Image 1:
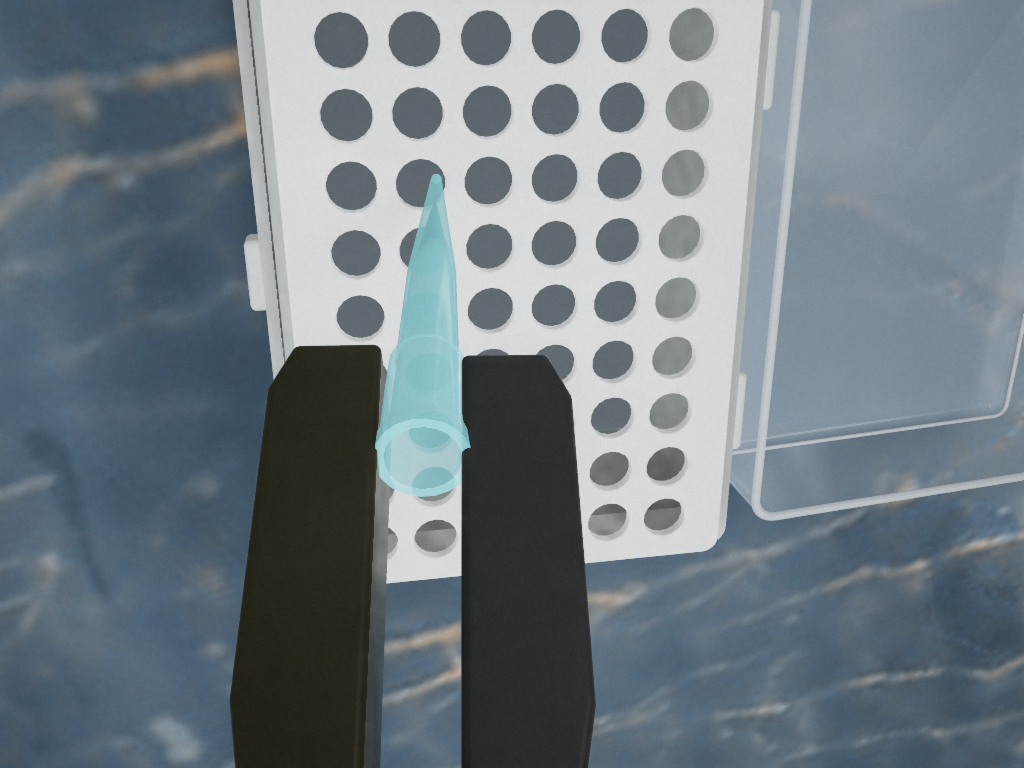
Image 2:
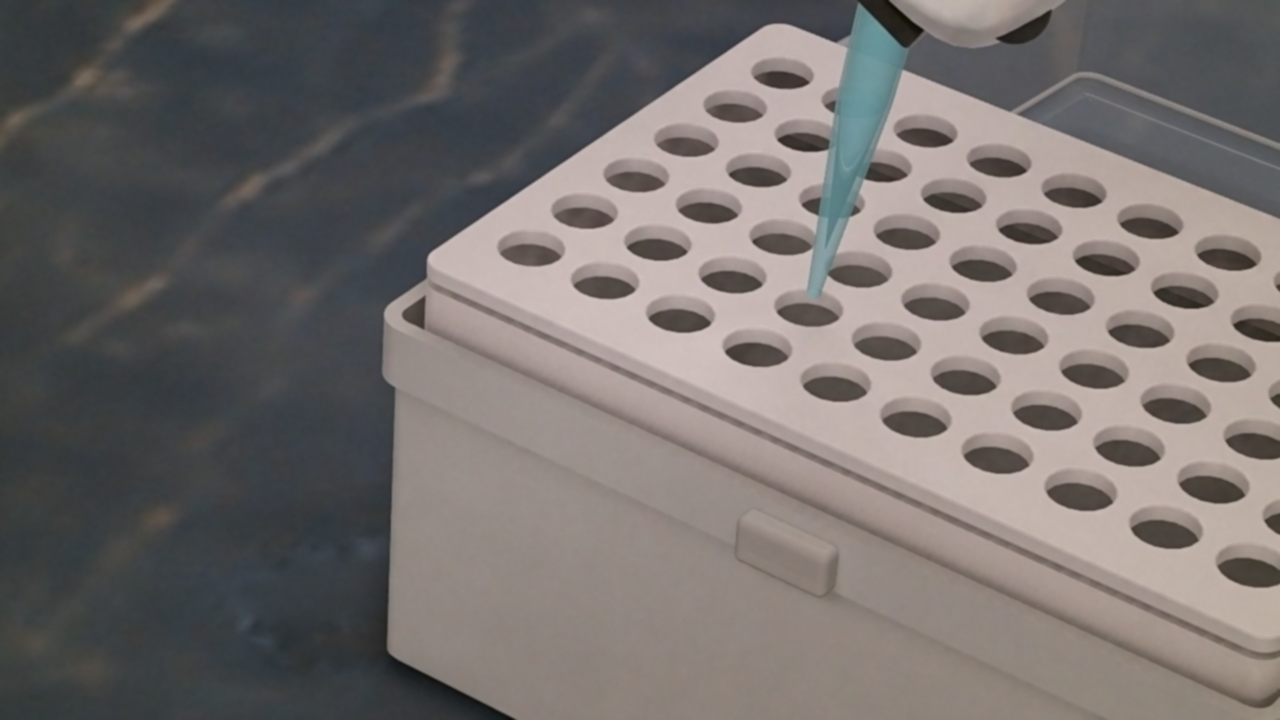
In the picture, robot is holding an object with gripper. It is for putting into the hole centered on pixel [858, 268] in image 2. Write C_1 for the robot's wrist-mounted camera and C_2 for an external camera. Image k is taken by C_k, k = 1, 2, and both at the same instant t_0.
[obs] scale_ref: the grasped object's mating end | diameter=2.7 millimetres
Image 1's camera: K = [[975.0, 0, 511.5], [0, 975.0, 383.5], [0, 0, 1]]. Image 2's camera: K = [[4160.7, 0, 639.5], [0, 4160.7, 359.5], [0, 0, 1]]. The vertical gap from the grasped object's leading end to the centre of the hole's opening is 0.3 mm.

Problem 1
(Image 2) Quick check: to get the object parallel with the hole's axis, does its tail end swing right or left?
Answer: left
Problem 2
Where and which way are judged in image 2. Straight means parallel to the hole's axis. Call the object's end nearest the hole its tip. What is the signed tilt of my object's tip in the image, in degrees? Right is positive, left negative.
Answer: -6°
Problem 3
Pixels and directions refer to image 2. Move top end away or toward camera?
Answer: away
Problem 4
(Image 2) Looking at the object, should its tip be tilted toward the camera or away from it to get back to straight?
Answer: toward
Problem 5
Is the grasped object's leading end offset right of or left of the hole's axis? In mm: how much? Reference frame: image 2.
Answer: left, 5 mm
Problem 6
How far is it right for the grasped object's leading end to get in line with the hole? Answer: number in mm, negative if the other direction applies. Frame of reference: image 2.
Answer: 5
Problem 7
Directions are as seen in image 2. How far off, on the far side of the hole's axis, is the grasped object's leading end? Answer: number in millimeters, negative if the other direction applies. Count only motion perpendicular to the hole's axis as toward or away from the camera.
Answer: -7
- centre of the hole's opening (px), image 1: [489, 182]
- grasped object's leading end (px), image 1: [436, 178]
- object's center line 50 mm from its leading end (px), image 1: [427, 349]
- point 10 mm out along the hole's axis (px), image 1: [499, 195]
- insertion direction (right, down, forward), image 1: [-0.17, -0.38, 0.91]
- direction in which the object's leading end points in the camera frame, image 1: [-0.05, -0.55, 0.83]
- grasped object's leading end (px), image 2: [813, 293]
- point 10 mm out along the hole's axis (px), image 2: [866, 195]
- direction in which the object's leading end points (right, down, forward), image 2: [-0.15, 0.68, 0.72]
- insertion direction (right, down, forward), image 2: [-0.06, 0.83, 0.56]
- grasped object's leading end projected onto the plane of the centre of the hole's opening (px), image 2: [813, 295]
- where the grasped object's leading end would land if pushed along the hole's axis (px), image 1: [436, 178]
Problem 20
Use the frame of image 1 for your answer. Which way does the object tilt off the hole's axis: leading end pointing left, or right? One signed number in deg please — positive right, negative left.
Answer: 7
